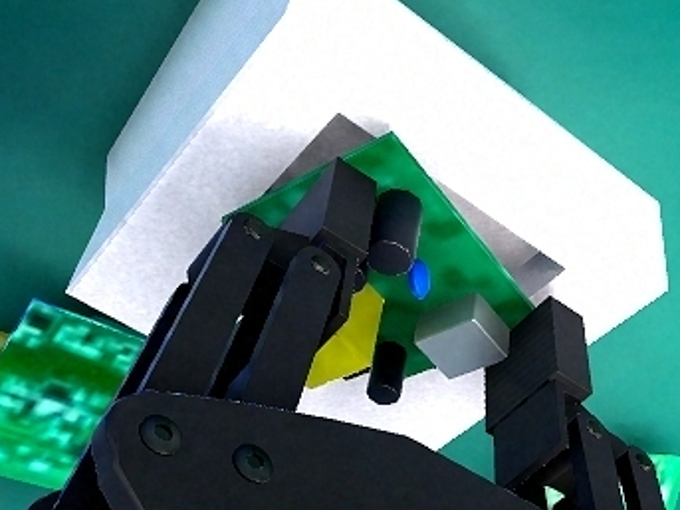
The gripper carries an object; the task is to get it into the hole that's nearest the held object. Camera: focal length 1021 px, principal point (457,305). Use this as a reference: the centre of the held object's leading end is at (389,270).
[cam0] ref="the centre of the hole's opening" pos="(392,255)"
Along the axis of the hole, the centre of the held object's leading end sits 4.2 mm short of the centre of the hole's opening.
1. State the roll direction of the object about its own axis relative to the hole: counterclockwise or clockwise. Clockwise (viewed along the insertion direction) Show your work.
Across its leading end, its midline runs from (310,304) to (476,232)
Matched to the hole, that would run from (332,321) to (454,213)
So it's rolled about 17° clockwise
Answer: Clockwise
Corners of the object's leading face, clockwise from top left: (221,216), (392,129), (547,321), (387,380)
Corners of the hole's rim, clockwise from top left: (338,111), (566,269), (435,369), (219,242)
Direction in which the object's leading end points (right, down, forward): [0.09, -0.71, 0.70]
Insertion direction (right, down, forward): [0.07, -0.71, 0.70]
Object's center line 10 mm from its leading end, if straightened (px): (382,311)
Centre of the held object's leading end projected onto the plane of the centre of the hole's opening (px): (392,253)
